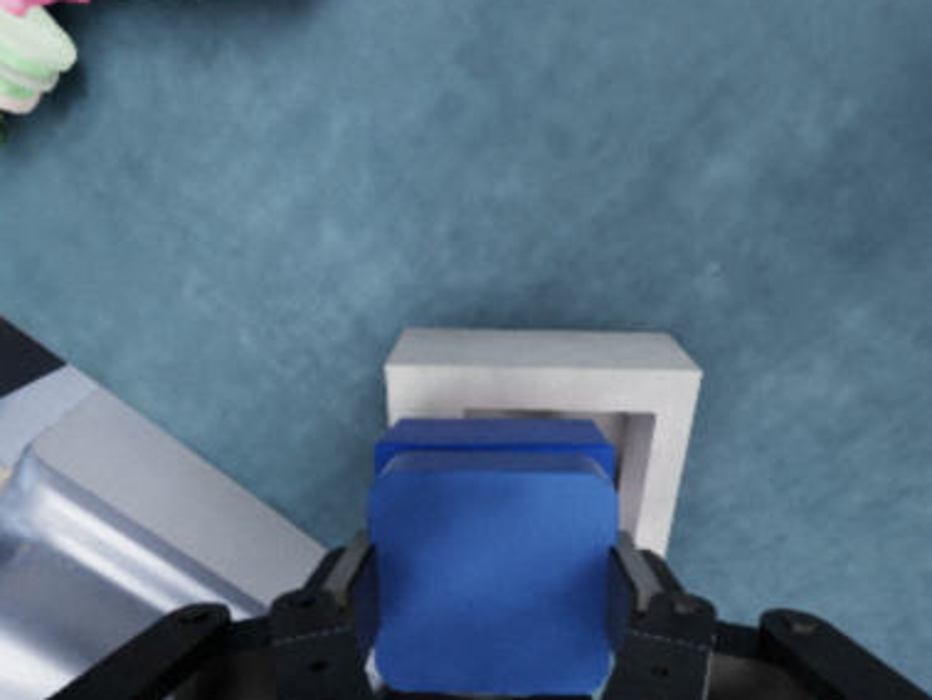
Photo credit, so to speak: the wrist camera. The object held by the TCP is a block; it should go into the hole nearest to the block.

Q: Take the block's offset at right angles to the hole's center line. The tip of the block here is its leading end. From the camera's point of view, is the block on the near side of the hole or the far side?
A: The near side.
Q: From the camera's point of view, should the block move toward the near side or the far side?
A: Toward the far side.
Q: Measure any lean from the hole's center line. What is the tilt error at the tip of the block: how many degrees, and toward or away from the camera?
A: 14° away from the camera
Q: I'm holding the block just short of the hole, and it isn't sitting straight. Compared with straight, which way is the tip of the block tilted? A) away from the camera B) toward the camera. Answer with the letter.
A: A
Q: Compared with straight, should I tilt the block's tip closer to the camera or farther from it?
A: Closer to the camera.
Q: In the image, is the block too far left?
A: Yes
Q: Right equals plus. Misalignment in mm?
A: -19.6 mm
